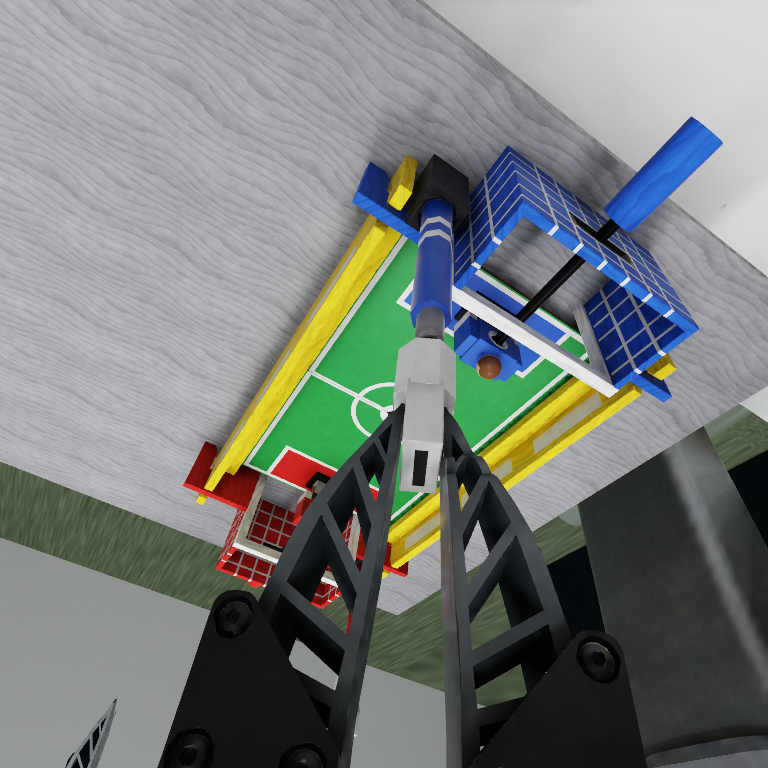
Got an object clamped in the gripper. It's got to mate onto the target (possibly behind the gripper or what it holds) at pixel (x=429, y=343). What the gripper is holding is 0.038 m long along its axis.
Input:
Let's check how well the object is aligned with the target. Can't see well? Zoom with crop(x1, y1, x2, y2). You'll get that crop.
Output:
crop(330, 280, 470, 420)
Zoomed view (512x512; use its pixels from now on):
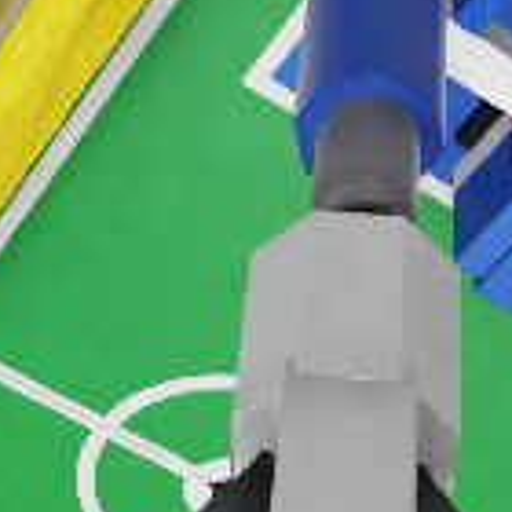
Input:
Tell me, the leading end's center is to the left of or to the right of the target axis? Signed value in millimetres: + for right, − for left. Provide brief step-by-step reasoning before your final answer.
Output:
Leading end at (352, 290), target at (362, 231)
Gap along the axis ≈ 2.4 mm
Pushed straight on, it lands at (354, 271)
Its miss has a component of 6.3 px left
Scale that way ≈ 12.82 px/mm
Offset = 6.3 / 12.82 = 0.5 mm
Answer: -0.5
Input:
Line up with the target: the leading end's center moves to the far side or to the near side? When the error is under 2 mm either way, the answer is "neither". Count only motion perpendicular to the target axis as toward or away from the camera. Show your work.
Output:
Leading end at (352, 290), target at (362, 231)
Gap along the axis ≈ 2.4 mm
Pushed straight on, it lands at (354, 271)
Its miss has a component of 41.0 px to the far side
Scale that way ≈ 10.28 px/mm
Offset = 41.0 / 10.28 = 4.0 mm
Answer: Near side
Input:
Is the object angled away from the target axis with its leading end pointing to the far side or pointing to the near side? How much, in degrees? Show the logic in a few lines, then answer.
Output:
If it were straight, the object would be seen about 38° from end-on
It's seen about 42° from end-on
Its tail end leans 42 - 38 = 4° to the far side, so its leading end points to the near side
Answer: 4° to the near side
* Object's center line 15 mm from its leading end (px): (344, 429)
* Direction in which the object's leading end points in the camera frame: [0.10, -0.70, 0.70]
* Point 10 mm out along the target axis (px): (357, 311)
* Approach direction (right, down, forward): [0.11, -0.65, 0.75]
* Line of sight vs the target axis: 36°
